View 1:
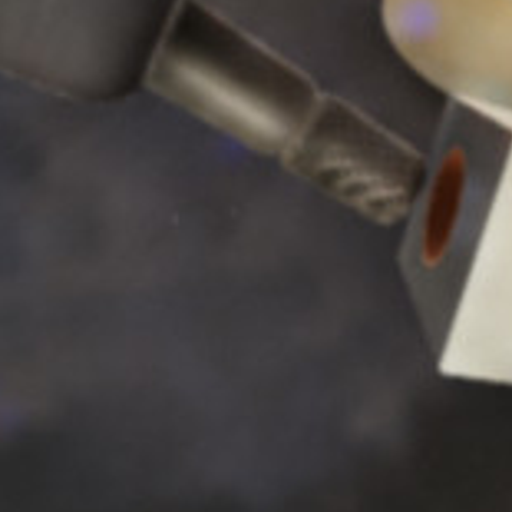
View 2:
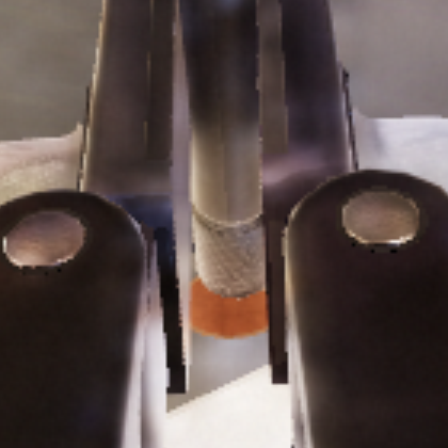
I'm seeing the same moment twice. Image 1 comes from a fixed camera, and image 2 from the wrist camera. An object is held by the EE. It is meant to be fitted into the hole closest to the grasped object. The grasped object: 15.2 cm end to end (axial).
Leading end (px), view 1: [405, 191]
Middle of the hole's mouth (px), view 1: [442, 205]
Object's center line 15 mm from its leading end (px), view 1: [291, 119]
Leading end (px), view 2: [236, 269]
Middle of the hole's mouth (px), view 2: [235, 301]
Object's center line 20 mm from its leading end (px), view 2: [229, 165]
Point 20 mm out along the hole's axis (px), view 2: [223, 155]
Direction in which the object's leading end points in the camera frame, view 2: [-0.01, 0.74, 0.67]
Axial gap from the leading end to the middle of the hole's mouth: 4.6 mm
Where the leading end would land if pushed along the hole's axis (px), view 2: [238, 302]
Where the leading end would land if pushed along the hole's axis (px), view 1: [443, 201]
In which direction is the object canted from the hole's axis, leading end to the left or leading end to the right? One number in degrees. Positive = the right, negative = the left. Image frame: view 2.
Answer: -0.5
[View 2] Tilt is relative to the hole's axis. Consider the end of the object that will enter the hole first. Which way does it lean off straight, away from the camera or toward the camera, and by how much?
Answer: Away from the camera, 21.9°
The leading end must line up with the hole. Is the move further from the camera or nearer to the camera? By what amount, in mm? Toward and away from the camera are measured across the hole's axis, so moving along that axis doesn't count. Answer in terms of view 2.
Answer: Further, 0.3 mm
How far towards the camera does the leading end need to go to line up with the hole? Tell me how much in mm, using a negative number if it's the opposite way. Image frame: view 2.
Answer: -0.3
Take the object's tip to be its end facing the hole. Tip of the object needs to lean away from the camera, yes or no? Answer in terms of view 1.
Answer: No
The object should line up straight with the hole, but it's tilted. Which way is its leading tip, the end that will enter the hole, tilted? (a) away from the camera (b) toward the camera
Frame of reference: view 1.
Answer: a
